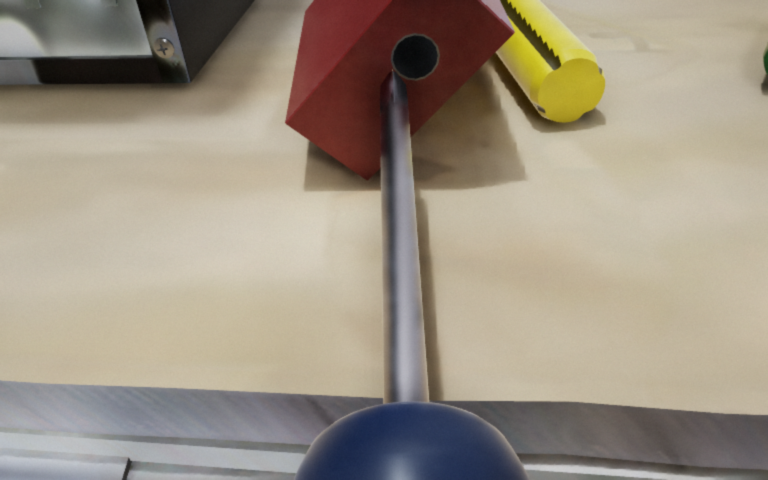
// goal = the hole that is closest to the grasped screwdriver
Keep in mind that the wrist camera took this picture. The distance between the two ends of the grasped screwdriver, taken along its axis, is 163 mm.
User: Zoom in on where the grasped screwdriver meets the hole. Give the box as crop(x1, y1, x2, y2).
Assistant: crop(330, 20, 490, 180)
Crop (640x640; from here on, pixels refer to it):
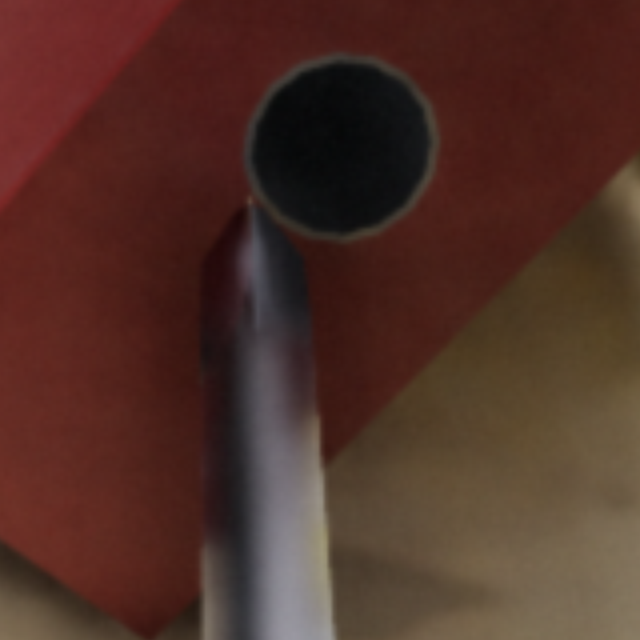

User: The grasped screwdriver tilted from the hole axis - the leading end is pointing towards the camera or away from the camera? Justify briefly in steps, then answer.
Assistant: If it were straight, the grasped screwdriver would be seen about 25° from end-on
It's seen about 28° from end-on
Its back end leans 28 - 25 = 3° away from the camera, so its leading end points towards the camera
=> Towards

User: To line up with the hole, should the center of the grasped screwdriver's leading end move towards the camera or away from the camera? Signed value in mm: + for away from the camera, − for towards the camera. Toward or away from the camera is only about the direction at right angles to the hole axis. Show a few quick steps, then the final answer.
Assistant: Leading end at [250, 208], hole at [341, 149]
Gap along the axis ≈ 0.9 mm
Pushed straight in, it lands at [249, 199]
Its miss has a component of 36.3 px away from the camera
Scale that way ≈ 21.48 px/mm
Offset = 36.3 / 21.48 = 1.7 mm
=> -1.7

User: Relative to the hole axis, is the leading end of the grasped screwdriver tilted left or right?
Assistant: Right
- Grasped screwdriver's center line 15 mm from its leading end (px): [257, 393]
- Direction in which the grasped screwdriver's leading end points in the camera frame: [-0.01, -0.68, 0.74]
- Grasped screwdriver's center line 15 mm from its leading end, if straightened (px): [264, 370]
